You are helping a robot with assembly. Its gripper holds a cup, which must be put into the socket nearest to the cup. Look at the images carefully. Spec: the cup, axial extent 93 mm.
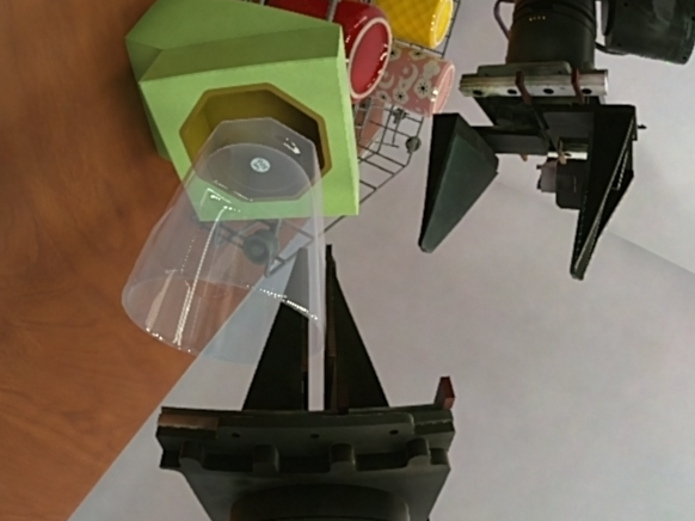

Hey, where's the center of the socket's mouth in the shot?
[254, 149]
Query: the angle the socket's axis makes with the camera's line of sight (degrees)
40.8 degrees
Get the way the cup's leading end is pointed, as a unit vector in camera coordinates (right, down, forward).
[0.08, -0.76, 0.64]
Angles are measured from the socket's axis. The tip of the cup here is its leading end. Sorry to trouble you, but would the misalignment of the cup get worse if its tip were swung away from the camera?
No
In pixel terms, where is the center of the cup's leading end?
[260, 162]
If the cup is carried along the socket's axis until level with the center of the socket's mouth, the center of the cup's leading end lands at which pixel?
[263, 151]
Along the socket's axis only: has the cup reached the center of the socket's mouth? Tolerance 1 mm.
No
